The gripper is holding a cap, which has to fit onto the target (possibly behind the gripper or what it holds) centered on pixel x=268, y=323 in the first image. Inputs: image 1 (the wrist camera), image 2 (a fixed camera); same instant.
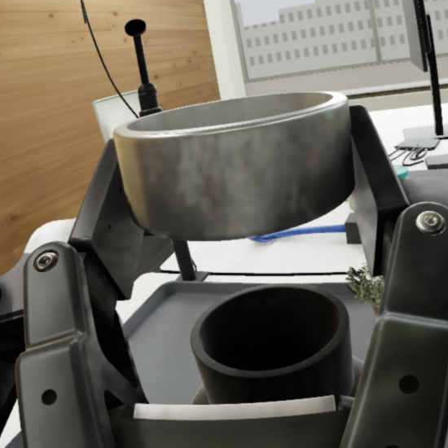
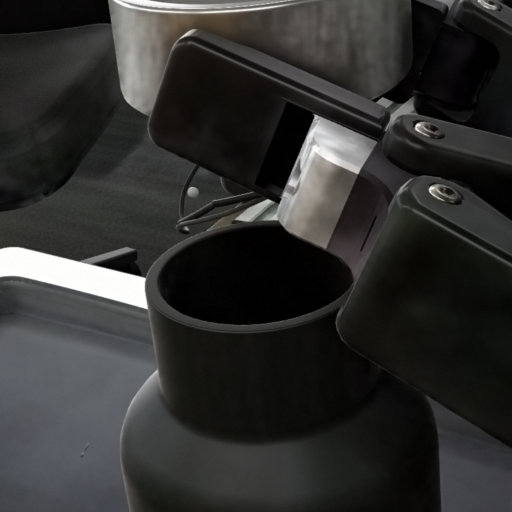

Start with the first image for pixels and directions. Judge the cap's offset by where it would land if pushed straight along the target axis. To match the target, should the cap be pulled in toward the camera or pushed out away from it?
Pushed out

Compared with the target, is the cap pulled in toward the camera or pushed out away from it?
Pulled in

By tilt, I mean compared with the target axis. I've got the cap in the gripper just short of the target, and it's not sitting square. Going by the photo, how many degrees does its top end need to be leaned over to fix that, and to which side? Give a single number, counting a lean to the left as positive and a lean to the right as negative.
2°
